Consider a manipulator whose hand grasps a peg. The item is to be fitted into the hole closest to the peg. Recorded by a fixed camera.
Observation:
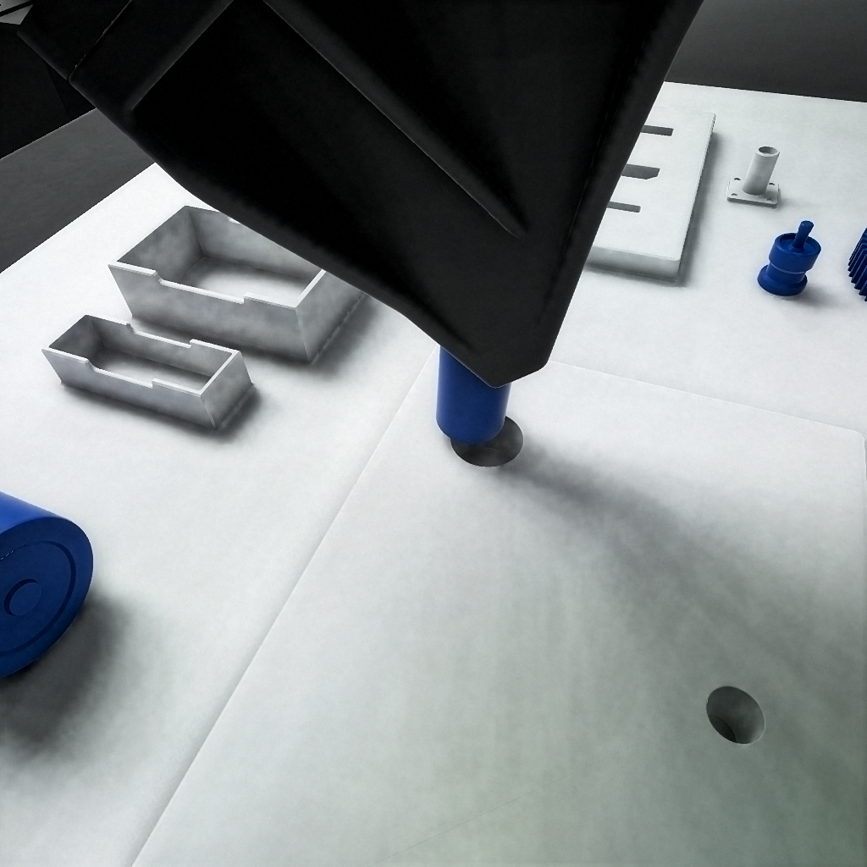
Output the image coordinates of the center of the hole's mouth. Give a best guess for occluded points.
[486, 438]
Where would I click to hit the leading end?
[469, 417]
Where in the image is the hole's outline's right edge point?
[523, 438]
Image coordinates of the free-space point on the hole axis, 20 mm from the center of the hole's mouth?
[489, 376]
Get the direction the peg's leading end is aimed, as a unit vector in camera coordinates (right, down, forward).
[-0.04, 0.61, 0.79]
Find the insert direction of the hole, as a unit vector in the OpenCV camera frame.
[0.04, 0.65, 0.76]
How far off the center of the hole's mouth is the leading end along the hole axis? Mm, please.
3.3 mm
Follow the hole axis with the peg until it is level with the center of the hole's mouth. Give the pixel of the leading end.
[469, 427]
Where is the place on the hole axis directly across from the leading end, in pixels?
[487, 428]
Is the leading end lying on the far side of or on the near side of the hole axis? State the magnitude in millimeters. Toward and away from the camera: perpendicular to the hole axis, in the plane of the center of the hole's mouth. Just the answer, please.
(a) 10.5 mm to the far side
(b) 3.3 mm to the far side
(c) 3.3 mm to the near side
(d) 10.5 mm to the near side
b
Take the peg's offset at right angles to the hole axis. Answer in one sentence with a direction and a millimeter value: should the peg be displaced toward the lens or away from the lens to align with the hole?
It should be displaced 3.3 mm toward the lens.
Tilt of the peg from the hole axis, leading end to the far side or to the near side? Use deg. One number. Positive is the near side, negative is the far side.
-3
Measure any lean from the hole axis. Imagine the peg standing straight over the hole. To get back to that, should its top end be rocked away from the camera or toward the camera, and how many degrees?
Away from the camera, 3 degrees.
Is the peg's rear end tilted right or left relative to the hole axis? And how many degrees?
right, 4 degrees
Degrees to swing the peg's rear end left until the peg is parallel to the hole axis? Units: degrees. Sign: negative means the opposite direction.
+4
